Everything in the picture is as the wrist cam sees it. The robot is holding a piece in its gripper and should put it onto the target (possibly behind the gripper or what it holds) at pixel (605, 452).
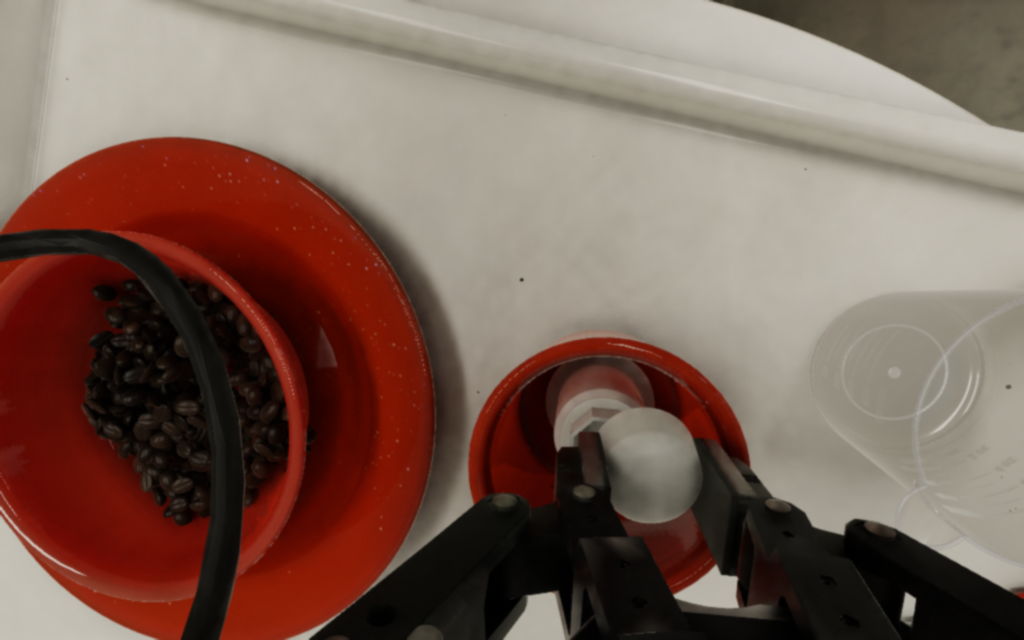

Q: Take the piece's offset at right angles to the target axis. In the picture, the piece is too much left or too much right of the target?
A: Too much right

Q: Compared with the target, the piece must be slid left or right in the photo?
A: Left

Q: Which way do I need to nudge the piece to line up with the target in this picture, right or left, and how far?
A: Left, 11.9 mm

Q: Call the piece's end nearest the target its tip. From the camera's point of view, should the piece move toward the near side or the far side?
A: Toward the far side.

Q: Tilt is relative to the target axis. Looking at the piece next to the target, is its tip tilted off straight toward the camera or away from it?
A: Its tip is tilted off toward the camera.

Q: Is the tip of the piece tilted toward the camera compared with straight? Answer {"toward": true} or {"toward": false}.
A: {"toward": true}

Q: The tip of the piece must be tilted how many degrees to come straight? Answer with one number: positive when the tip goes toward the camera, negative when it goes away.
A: -9°
